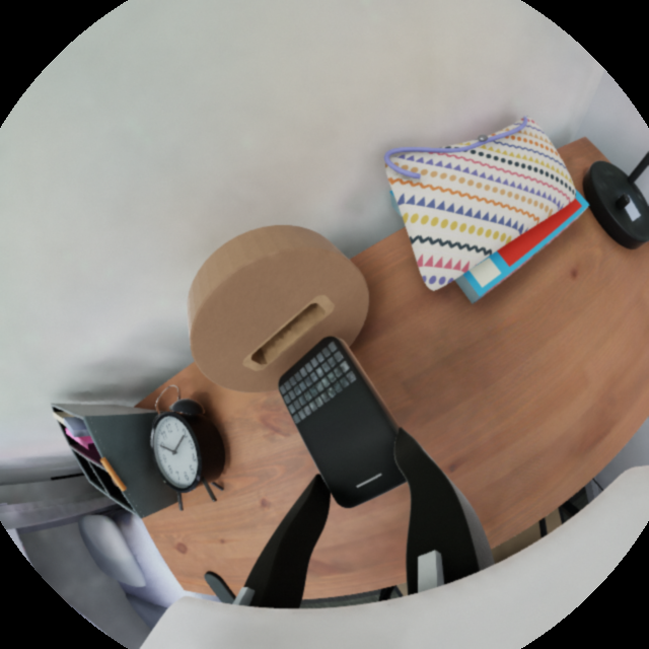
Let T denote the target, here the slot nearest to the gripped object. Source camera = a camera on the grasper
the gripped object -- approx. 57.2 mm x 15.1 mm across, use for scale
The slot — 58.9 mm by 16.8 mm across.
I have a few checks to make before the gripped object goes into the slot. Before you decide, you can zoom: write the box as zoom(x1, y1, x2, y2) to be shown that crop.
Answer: zoom(180, 190, 510, 520)
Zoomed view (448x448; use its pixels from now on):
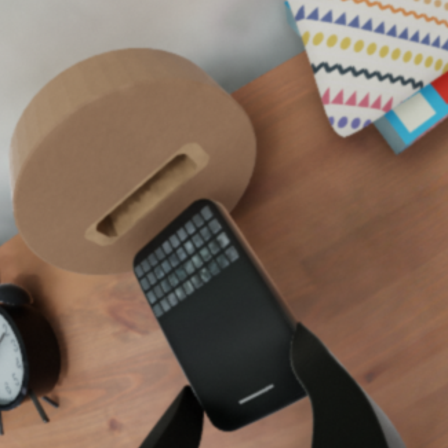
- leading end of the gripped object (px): (170, 228)
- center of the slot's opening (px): (145, 198)
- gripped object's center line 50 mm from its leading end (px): (218, 315)
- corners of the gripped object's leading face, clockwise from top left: (130, 255), (198, 194), (211, 199), (146, 257)
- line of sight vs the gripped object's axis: 64 deg
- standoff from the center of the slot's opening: 11.7 mm
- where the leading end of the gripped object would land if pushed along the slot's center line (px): (161, 212)

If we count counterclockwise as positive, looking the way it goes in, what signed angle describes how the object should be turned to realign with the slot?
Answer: -10°

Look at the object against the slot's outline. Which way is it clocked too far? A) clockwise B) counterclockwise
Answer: B

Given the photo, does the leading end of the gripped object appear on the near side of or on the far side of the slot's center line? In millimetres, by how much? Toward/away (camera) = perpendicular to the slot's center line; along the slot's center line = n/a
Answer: far side, 15.7 mm

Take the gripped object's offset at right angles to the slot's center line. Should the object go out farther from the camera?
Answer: No

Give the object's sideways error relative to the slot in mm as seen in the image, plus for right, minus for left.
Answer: +3.8 mm

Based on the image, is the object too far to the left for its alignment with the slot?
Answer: No

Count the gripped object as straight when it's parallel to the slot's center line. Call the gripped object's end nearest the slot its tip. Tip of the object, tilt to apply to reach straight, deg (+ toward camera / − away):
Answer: -8°

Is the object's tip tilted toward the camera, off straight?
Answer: Yes.
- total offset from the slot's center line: 16.2 mm
